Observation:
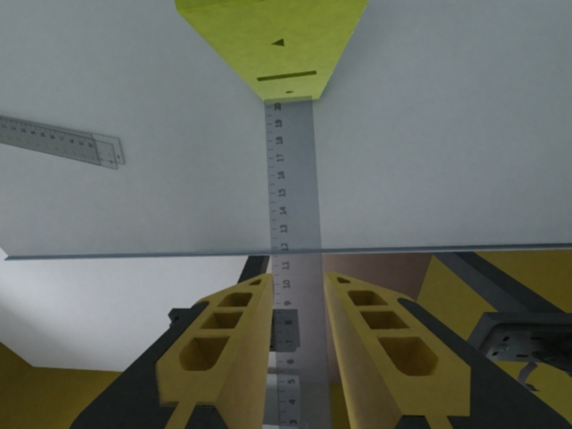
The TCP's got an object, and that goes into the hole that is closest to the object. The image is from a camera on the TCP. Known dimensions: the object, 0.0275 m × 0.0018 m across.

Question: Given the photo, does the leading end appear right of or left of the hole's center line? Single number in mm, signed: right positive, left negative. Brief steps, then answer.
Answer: Leading end at (287, 98), hole at (286, 76)
Gap along the axis ≈ 9.2 mm
Pushed straight in, it lands at (286, 78)
Its miss has a component of 0.3 px right
Scale that way ≈ 1.84 px/mm
Offset = 0.3 / 1.84 = 0.2 mm
Answer: +0.2
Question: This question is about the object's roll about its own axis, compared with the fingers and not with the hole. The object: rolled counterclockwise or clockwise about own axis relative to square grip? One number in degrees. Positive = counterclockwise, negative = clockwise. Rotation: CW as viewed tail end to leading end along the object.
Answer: -1
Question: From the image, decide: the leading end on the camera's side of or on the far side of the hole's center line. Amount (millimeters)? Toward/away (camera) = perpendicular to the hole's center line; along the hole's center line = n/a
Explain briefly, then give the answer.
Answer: Leading end at (287, 98), hole at (286, 76)
Gap along the axis ≈ 9.2 mm
Pushed straight in, it lands at (286, 78)
Its miss has a component of 2.8 px away from the camera
Scale that way ≈ 0.61 px/mm
Offset = 2.8 / 0.61 = 4.6 mm
Answer: 4.6 mm to the far side
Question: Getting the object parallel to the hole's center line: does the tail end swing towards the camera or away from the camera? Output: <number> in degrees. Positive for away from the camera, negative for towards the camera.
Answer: +28
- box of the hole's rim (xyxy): [255, 70, 317, 81]
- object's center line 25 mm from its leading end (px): (290, 140)
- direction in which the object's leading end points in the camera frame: [-0.05, -1.00, 0.06]
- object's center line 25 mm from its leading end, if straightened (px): (290, 145)
